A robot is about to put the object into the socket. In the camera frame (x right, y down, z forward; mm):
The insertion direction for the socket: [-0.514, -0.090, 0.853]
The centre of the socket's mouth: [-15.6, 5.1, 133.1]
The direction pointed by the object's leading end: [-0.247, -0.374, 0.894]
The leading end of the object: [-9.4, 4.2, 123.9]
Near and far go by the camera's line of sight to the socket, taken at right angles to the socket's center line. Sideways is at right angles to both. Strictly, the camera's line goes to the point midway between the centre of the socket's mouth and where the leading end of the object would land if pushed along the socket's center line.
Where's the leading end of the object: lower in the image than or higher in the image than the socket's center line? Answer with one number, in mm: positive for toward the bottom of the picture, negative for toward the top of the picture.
-1.9
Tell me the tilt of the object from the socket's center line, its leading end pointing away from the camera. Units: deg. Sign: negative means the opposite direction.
10
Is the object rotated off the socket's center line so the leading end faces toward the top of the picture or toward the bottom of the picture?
Up
